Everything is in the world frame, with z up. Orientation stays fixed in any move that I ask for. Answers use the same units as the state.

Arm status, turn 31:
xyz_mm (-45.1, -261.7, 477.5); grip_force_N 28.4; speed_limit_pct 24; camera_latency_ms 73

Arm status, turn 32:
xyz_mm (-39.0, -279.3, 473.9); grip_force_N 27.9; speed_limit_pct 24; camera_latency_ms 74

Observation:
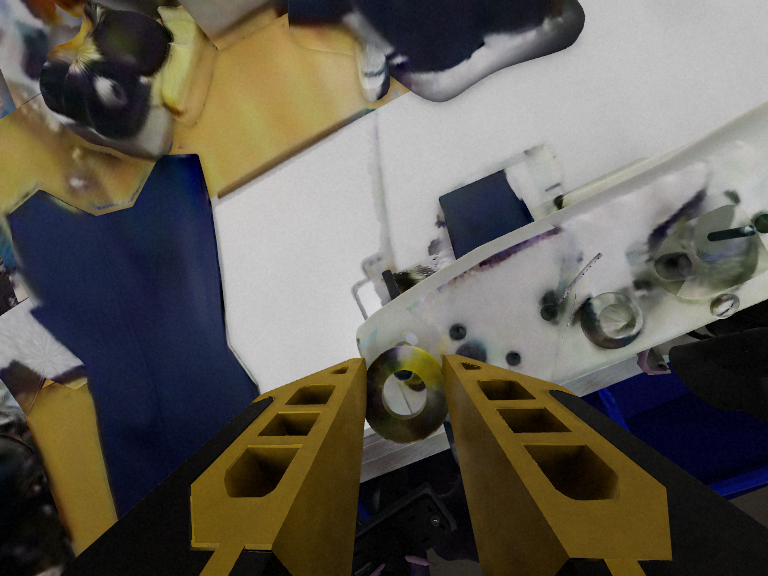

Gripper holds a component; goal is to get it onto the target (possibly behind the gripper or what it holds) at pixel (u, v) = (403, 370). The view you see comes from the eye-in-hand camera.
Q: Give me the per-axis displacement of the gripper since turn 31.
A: (6.1, -17.6, -3.6)
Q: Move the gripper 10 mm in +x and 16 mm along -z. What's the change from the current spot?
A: (10.0, 0.0, -16.0)
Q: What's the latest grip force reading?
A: 27.9 N
